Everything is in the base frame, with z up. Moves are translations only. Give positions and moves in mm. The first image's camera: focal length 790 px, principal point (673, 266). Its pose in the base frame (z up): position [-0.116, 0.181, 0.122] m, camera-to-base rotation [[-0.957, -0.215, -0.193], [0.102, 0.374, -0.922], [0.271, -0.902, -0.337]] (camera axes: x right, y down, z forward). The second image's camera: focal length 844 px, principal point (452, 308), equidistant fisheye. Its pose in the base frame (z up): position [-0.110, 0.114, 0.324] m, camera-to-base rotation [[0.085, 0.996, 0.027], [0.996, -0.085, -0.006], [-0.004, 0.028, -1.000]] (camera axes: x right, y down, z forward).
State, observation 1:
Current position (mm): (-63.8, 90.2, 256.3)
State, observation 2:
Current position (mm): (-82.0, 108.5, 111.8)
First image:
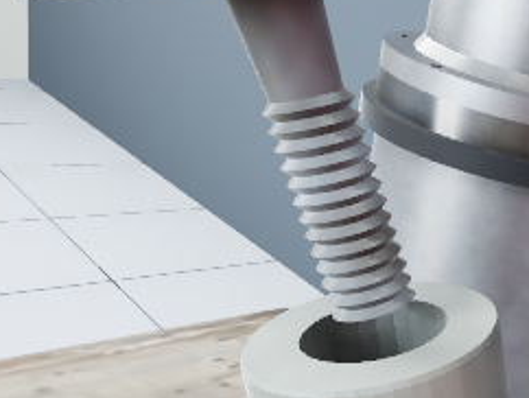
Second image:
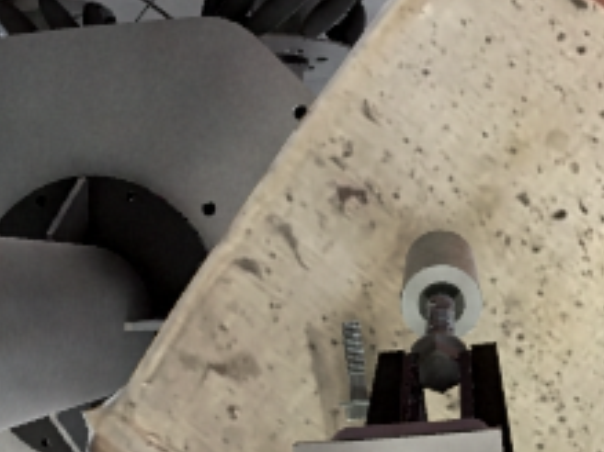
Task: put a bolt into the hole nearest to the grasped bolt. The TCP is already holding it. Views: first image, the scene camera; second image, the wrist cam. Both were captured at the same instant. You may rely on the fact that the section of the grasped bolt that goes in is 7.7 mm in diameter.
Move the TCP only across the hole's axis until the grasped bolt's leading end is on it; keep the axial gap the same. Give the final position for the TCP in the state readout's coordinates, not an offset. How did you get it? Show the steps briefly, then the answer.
Now at (-82.0, 108.5, 111.8)
Move by (0.3, 0.2, -0.1)
x: -82.0 + 0.3 = -81.7
y: 108.5 + 0.2 = 108.7
z: 111.8 - 0.1 = 111.7
Answer: (-81.7, 108.7, 111.7)
